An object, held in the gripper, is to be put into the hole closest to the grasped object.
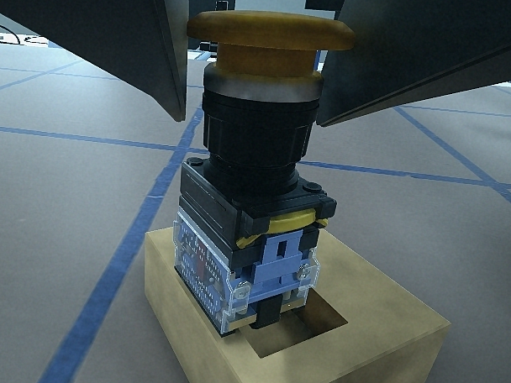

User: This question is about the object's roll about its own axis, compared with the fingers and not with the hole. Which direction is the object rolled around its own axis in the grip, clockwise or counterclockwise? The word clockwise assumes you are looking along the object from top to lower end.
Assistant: counterclockwise
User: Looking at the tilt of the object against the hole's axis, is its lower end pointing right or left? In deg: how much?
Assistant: 0°
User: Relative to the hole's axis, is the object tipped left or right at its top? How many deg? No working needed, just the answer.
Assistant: 0°
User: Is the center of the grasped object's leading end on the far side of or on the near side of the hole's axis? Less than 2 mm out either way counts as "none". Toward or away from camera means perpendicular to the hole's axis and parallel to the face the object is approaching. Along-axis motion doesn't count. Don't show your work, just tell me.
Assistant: near side
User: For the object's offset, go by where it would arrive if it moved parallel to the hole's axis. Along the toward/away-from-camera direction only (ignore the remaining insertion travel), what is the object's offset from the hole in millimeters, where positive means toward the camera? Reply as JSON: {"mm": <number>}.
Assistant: {"mm": 3}
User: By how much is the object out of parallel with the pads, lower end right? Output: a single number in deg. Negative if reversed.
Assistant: -1
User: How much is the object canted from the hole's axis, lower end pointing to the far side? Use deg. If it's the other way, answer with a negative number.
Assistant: -1
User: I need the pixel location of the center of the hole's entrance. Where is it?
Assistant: (266, 293)
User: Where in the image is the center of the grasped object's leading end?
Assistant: (235, 287)
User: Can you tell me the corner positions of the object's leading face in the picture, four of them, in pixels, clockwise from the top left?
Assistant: (172, 266), (244, 248), (307, 311), (223, 342)
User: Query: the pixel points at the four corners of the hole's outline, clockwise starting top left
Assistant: (195, 268), (270, 248), (349, 322), (260, 358)
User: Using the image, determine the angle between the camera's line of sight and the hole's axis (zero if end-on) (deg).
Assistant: 49
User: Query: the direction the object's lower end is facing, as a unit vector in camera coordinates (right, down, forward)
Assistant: [-0.06, 0.91, 0.40]
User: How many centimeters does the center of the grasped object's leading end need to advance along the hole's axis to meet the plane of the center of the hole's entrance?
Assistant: 0.2 cm
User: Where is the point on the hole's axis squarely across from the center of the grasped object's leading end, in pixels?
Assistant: (267, 288)
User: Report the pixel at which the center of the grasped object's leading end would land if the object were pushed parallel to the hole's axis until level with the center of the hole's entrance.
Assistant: (234, 293)
